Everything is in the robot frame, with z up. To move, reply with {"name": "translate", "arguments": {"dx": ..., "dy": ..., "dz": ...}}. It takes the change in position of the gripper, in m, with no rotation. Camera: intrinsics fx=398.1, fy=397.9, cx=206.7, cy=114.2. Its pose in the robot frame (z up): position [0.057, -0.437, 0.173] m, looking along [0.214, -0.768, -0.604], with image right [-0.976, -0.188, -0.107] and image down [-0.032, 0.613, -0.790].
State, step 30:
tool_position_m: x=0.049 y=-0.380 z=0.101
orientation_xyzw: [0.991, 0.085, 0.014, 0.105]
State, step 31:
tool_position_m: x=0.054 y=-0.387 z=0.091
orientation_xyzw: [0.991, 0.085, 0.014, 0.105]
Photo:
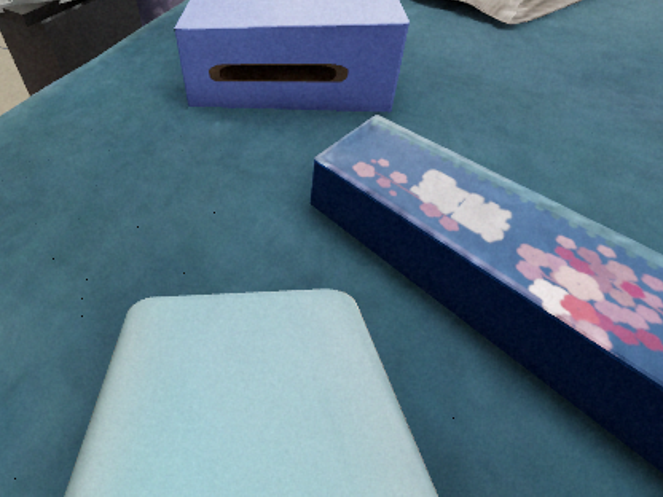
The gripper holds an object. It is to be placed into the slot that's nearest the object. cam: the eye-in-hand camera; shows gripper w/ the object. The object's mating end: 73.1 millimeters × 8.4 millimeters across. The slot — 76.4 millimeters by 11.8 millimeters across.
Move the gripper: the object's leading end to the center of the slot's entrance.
{"name": "translate", "arguments": {"dx": -0.003, "dy": -0.163, "dz": -0.015}}

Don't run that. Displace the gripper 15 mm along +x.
{"name": "translate", "arguments": {"dx": 0.015, "dy": 0.000, "dz": 0.000}}
